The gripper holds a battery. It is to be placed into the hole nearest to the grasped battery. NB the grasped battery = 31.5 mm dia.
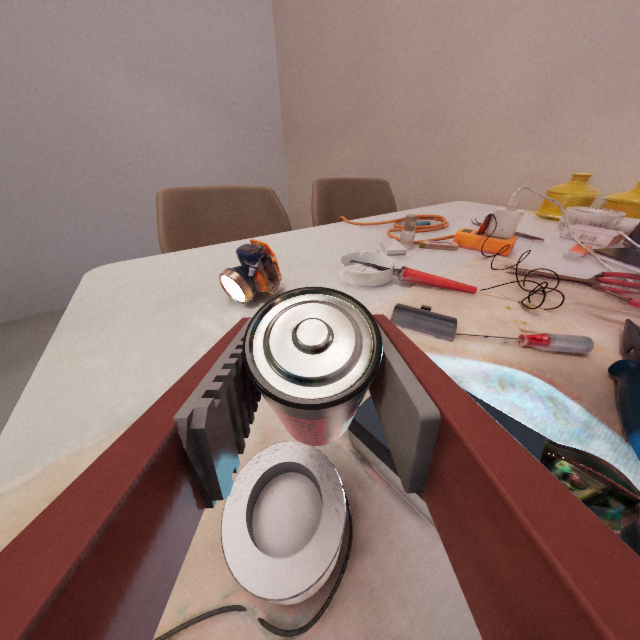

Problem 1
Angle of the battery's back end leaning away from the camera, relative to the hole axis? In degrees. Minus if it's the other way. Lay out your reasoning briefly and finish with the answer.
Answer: If it were straight, the battery would be seen about 32° from end-on
It's seen about 15° from end-on
Its back end leans 32 - 15 = 17° nearer to the camera, so its lower end points further from the camera
So: -17
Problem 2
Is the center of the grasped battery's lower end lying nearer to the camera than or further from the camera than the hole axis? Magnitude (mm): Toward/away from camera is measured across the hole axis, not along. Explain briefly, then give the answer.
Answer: Lower end at (316, 404), hole at (284, 503)
Gap along the axis ≈ 39.3 mm
Pushed straight in, it lands at (318, 446)
Its miss has a component of 46.4 px further from the camera
Scale that way ≈ 2.27 px/mm
Offset = 46.4 / 2.27 = 20.4 mm
So: 20.4 mm further
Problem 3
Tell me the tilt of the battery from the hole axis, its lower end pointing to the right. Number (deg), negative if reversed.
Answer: 3
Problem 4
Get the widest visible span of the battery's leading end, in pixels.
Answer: 76
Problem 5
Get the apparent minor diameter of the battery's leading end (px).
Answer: 72
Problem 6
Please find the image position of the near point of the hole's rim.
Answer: (289, 556)
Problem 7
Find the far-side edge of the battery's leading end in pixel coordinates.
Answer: (308, 371)
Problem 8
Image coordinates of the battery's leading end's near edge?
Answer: (325, 445)
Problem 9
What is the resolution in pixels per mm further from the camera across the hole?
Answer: 2.7
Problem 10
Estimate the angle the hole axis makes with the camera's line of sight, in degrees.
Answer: 16
